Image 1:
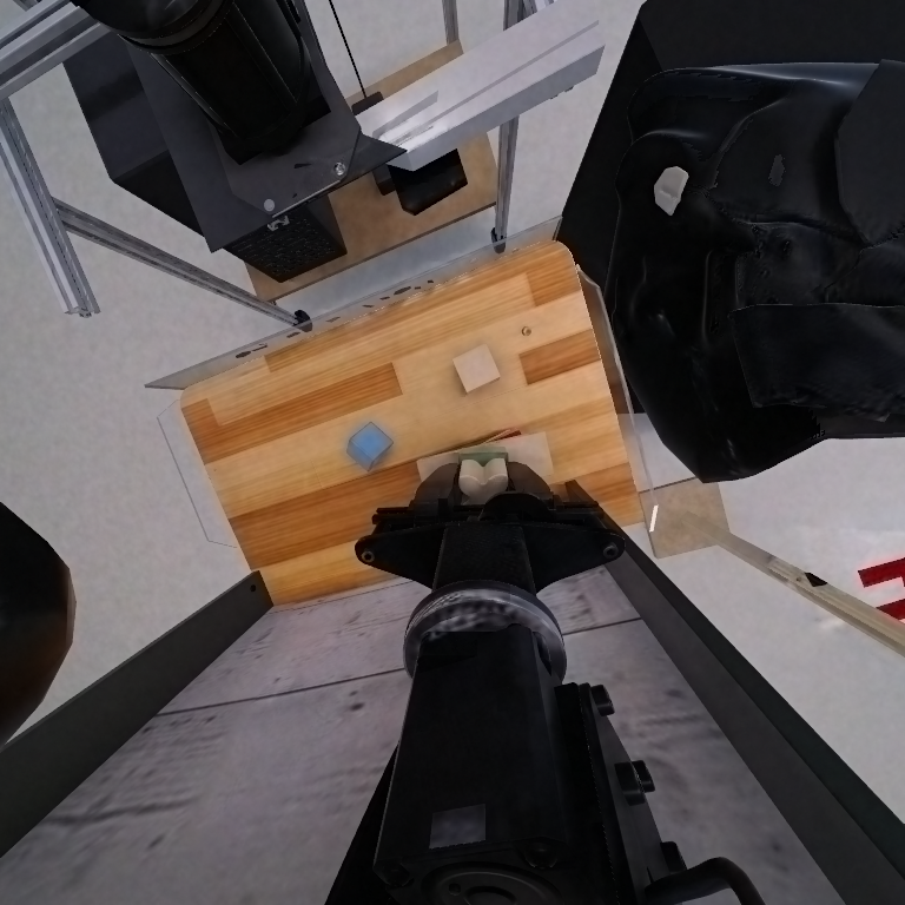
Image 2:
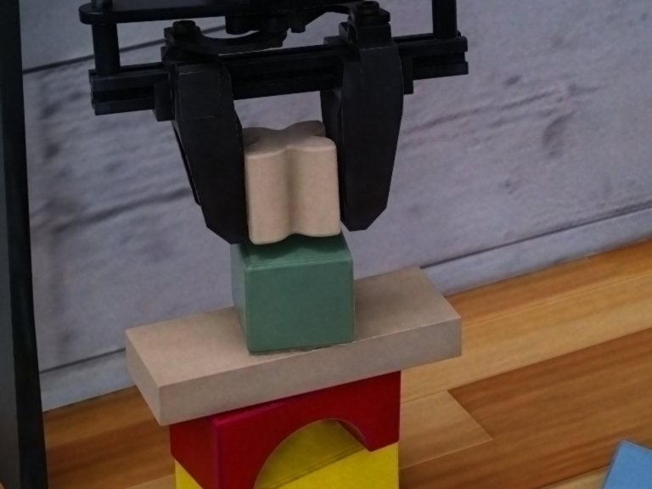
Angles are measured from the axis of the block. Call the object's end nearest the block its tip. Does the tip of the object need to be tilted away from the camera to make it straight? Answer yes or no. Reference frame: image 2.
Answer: yes
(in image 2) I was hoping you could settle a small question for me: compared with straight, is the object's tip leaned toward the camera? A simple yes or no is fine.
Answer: Yes
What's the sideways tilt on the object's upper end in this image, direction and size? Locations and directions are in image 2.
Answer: Left, 2°
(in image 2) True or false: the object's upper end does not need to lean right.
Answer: false
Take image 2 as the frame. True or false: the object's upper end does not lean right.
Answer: true
